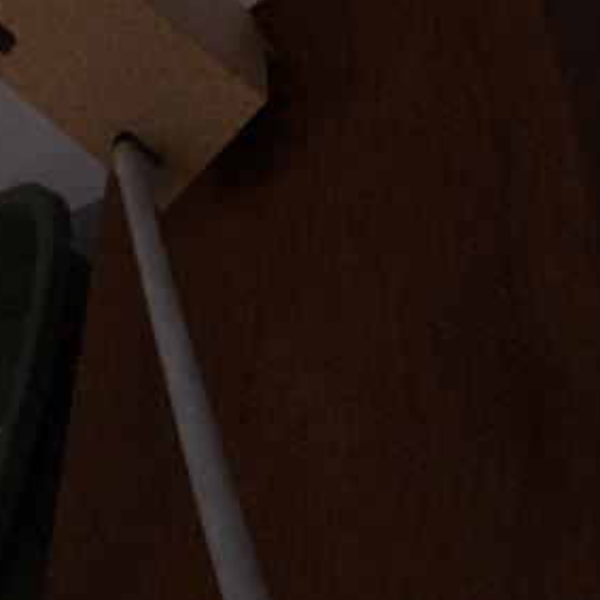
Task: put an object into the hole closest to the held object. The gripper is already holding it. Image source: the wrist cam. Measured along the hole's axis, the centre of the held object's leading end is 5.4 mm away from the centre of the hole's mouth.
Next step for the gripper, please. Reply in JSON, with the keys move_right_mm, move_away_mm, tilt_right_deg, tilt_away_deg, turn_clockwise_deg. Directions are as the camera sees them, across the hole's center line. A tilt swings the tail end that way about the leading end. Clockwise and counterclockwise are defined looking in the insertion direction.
{"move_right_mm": 0.1, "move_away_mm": 0.0, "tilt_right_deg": -14, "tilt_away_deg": -1, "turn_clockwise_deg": -5}
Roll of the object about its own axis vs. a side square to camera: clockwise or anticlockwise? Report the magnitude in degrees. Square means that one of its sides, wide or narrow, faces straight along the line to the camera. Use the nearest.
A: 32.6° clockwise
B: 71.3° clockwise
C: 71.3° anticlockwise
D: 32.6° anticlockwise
D
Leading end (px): x=137, y=161
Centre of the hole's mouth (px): x=140, y=154
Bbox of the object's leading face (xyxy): [113, 140, 161, 181]
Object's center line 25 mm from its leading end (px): x=150, y=207
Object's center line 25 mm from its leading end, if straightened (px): x=126, y=199
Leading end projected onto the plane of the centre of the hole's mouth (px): x=140, y=154
